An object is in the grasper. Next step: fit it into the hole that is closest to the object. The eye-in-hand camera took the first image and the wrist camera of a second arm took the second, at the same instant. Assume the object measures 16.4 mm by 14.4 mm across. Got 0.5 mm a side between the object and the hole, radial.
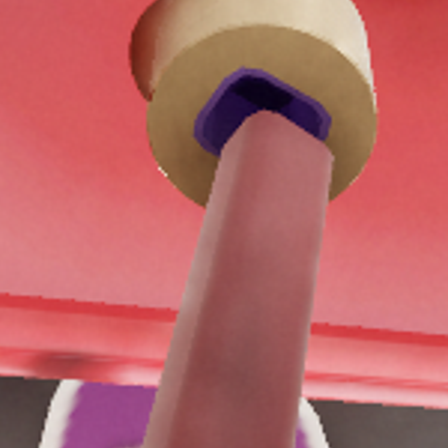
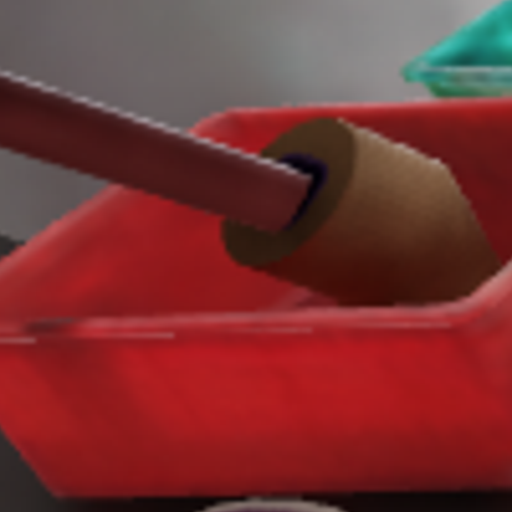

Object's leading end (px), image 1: [276, 158]
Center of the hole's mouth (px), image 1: [262, 126]
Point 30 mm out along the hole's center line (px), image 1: [262, 230]
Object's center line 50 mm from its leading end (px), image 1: [236, 352]
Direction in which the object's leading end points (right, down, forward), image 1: [0.09, -0.45, 0.89]
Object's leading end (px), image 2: [281, 200]
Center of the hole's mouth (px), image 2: [288, 190]
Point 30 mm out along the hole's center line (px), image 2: [162, 141]
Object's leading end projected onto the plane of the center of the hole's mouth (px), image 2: [292, 204]
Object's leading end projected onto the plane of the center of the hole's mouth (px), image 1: [276, 149]
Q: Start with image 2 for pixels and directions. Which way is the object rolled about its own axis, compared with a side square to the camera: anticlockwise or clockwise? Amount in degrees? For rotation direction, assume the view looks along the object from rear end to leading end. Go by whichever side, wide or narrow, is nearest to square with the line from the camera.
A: Can't tell exactly from this view: probably between 26° clockwise and 2° anticlockwise. I'd look again from closer, or from another side.
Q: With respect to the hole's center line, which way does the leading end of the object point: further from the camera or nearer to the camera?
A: Nearer
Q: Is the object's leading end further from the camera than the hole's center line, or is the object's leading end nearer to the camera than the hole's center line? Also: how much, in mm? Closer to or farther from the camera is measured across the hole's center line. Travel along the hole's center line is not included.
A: Nearer, 4.4 mm
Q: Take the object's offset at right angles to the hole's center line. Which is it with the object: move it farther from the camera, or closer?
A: Move it farther from the camera, 4.4 mm.
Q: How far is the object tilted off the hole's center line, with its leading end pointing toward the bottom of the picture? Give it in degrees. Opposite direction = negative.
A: -3
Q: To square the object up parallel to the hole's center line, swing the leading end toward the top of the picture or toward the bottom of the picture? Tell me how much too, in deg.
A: Down, 3°
